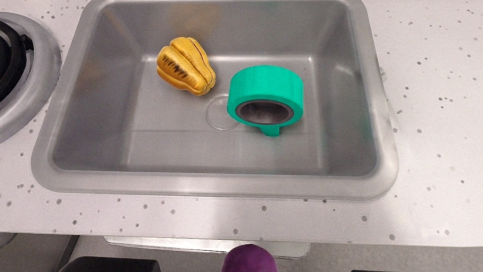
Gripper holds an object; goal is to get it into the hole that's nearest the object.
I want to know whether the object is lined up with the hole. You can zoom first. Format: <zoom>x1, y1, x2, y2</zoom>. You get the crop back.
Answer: <zoom>140, 42, 370, 272</zoom>
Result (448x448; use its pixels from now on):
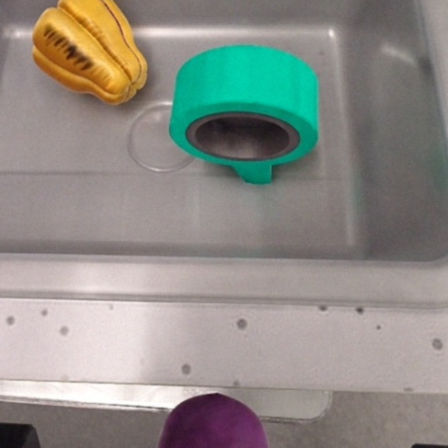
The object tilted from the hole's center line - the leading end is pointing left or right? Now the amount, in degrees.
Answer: Left, 1°
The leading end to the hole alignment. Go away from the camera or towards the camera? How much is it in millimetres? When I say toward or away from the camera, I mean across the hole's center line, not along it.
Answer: Away, 0.7 mm
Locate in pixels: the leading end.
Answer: [217, 392]
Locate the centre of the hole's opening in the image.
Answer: [241, 139]
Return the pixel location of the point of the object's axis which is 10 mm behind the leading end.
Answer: [215, 425]
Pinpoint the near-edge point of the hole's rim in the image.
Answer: [243, 116]
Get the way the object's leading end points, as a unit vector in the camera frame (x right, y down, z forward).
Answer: [0.09, -0.94, 0.32]
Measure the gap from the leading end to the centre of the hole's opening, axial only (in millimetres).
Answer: 95.5 mm
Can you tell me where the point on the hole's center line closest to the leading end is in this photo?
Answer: [223, 393]
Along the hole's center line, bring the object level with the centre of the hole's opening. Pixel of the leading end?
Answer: [236, 138]
